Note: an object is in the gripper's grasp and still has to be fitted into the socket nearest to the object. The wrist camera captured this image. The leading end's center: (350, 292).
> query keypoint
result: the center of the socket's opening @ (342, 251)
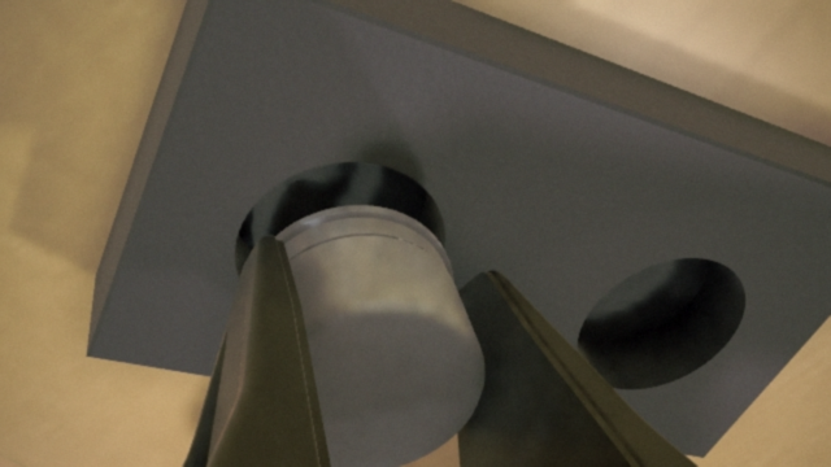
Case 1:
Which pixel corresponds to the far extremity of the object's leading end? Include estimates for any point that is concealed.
(368, 367)

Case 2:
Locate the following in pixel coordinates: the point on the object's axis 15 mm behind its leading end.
(364, 355)

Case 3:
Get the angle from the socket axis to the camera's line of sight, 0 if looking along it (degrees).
39

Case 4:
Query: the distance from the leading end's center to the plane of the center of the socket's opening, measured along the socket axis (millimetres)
6.1

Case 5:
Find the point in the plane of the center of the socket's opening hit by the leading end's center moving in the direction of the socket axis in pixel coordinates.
(345, 267)

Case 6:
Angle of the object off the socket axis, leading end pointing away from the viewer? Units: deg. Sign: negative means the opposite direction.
4

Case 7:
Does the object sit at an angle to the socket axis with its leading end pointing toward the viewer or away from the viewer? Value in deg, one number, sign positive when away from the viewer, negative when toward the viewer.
4

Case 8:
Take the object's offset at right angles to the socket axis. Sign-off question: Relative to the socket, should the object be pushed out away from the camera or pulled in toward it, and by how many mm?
In toward the camera, 3.4 mm

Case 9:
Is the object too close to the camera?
No.
